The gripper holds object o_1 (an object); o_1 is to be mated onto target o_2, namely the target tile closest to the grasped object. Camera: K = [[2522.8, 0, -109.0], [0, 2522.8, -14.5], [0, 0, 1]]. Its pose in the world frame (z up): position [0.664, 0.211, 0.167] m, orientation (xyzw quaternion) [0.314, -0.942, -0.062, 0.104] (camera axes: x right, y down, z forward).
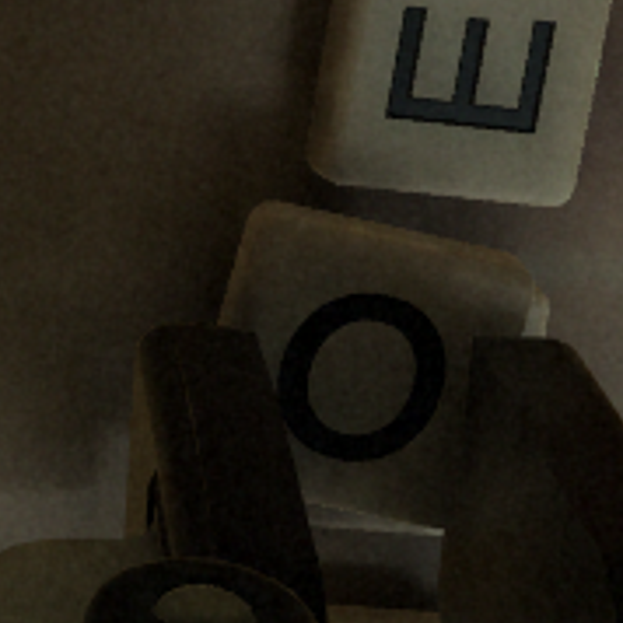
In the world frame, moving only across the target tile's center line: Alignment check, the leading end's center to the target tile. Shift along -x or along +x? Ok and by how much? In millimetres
-x, 9.6 mm

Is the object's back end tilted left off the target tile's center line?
yes

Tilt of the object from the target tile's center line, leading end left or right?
right

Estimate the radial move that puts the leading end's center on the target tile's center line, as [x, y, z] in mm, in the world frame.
[-9.6, 1.2, 0.0]

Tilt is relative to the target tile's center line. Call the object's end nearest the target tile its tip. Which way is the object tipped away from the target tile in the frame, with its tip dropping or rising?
rising

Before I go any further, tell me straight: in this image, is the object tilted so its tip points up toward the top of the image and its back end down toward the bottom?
Yes

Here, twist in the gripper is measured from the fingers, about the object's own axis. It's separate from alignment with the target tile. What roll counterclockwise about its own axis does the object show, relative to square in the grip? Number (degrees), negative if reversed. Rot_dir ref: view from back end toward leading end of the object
-11.4

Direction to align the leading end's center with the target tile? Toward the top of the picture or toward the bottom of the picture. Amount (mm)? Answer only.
down, 6.8 mm

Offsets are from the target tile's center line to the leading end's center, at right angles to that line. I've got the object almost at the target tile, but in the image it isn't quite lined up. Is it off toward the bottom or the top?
top

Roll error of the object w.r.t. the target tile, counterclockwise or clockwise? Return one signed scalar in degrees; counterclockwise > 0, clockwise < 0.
-5.1

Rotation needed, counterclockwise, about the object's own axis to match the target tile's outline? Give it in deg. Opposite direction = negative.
5.1

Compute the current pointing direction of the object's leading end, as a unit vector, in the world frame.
[-0.06, -0.13, -0.99]

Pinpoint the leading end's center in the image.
x=351, y=355

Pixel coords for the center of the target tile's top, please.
x=408, y=409

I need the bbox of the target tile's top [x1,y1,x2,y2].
[256, 267, 559, 547]

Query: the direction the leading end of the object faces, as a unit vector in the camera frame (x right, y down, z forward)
[-0.04, -0.25, 0.97]

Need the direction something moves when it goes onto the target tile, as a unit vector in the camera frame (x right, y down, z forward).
[-0.16, -0.18, 0.97]

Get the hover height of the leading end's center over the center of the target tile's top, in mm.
7.1 mm

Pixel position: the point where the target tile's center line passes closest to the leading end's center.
x=445, y=445

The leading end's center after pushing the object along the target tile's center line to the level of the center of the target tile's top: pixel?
x=316, y=321
